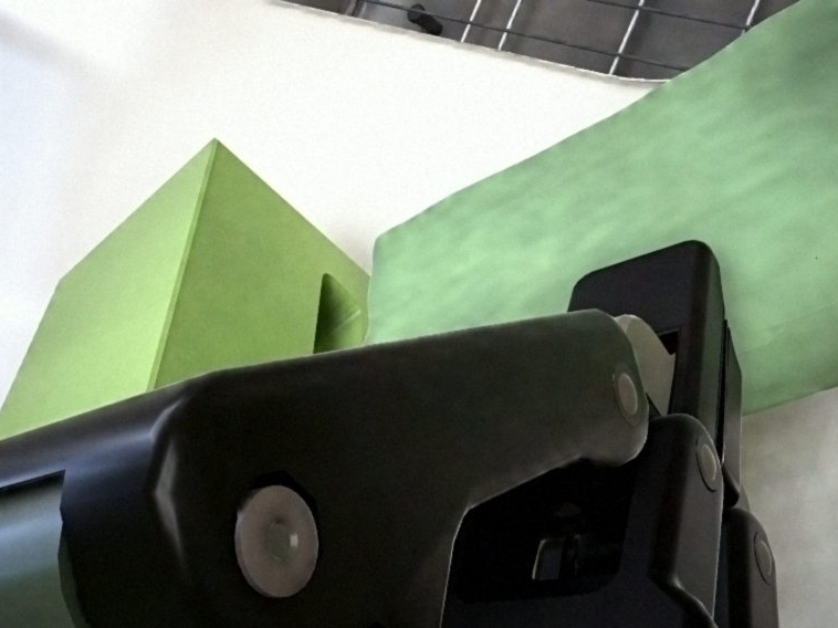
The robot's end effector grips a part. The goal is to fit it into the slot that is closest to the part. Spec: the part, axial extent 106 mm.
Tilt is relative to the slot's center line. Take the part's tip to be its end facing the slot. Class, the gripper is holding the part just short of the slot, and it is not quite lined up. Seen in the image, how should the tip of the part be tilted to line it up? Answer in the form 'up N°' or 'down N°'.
down 9°

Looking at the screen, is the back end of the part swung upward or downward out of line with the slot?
downward
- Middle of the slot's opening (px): (336, 393)
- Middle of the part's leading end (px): (366, 369)
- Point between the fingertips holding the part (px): (659, 288)
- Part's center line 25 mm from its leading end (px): (477, 314)
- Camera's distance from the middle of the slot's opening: 18.0 cm
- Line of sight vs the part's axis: 64°
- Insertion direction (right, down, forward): [-0.76, 0.56, 0.35]
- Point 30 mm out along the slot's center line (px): (454, 307)
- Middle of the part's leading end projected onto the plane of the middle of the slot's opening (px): (335, 392)
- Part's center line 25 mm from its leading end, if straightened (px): (466, 296)
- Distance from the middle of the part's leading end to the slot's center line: 0 mm
